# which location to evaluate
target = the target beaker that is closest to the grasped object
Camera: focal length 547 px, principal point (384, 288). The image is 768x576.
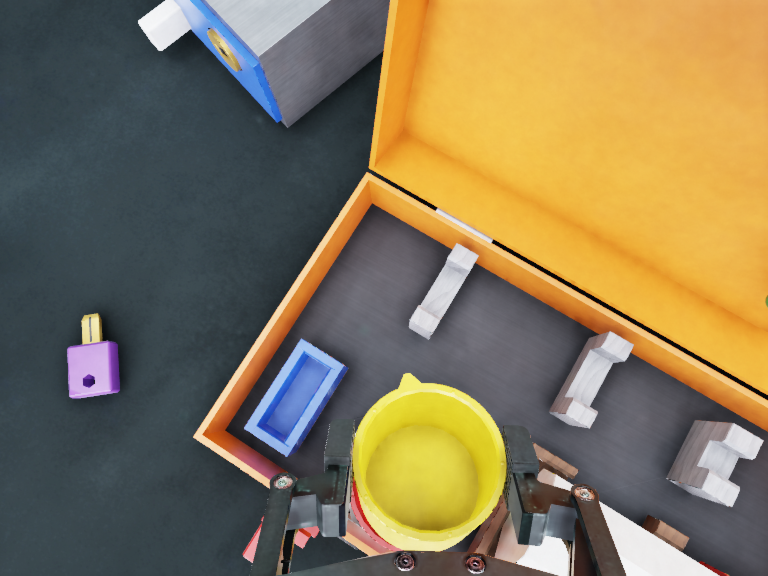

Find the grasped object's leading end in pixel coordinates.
(421, 483)
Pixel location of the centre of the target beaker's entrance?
(415, 482)
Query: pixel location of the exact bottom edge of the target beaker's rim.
(416, 549)
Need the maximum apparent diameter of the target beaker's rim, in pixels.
130
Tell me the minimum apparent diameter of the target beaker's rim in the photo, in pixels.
122
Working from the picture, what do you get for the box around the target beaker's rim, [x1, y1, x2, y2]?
[354, 419, 477, 548]
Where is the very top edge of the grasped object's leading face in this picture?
(419, 420)
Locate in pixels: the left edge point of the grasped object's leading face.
(357, 482)
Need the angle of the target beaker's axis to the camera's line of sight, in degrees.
8
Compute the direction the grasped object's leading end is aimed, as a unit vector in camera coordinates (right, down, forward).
[0.00, 0.50, 0.87]
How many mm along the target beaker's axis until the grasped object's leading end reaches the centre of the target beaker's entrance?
Can't tell exactly when looking along the axis: probably 12 to 37 mm. A side view would help.
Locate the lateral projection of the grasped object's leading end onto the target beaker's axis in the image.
(417, 490)
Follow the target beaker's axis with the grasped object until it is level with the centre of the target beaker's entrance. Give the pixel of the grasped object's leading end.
(419, 476)
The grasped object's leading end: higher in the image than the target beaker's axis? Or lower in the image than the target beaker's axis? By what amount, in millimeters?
3 mm higher
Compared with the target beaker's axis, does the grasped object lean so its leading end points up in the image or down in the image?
down
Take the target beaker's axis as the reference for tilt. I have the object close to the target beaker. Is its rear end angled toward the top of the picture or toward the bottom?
Top
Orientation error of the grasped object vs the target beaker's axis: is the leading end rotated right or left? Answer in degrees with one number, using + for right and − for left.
-1
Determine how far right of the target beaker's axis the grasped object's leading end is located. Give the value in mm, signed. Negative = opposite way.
2
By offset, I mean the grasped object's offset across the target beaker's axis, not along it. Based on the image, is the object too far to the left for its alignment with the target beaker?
No
